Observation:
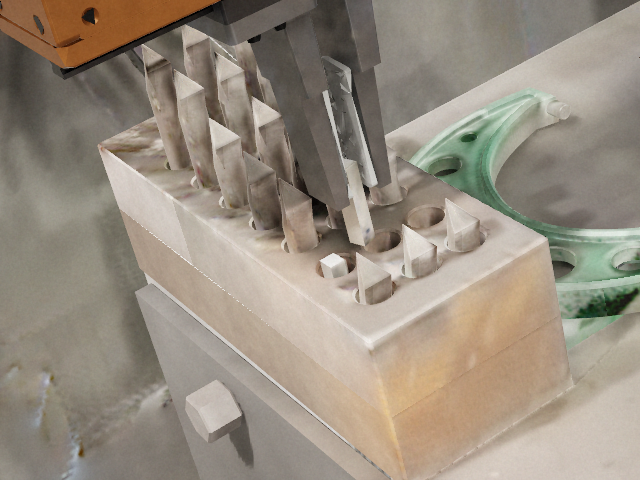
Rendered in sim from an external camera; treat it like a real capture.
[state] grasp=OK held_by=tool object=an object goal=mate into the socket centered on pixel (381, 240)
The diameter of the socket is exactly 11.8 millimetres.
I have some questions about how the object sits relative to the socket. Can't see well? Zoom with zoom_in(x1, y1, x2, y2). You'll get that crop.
zoom_in(300, 170, 450, 320)
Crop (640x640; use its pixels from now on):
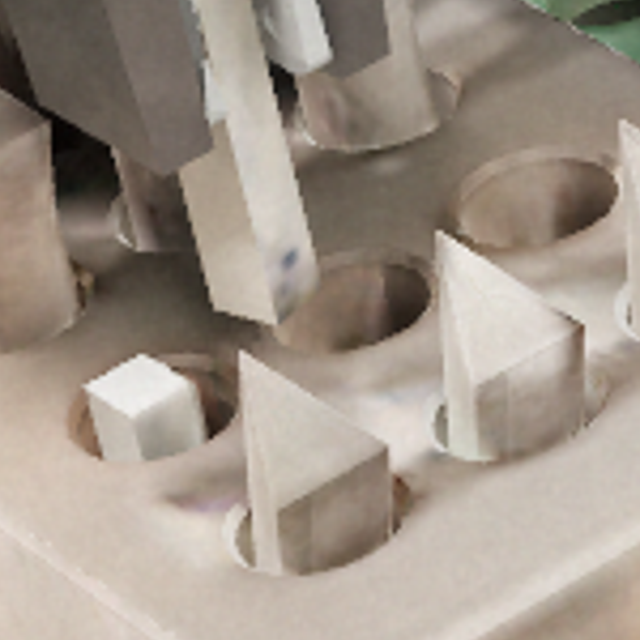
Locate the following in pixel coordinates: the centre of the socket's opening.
(349, 300)
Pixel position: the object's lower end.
(272, 295)
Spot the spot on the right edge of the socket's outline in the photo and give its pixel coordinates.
(431, 280)
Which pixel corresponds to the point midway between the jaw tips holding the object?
(210, 66)
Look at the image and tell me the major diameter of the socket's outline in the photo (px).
167 px
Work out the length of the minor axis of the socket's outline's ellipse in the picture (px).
88 px
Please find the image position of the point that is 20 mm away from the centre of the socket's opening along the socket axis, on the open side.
(291, 63)
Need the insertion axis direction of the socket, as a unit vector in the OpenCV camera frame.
[0.22, 0.82, 0.52]
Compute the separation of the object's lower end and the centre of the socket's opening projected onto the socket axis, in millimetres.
3.9 mm
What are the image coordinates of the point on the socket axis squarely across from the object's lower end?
(338, 254)
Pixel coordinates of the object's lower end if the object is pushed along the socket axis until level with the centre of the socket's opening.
(283, 341)
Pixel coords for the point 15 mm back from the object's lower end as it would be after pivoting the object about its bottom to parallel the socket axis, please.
(227, 116)
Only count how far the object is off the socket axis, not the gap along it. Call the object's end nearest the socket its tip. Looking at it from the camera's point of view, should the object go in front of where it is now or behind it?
behind
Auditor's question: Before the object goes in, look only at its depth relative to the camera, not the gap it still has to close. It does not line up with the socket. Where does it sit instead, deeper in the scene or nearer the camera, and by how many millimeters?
Nearer the camera, 3.2 mm
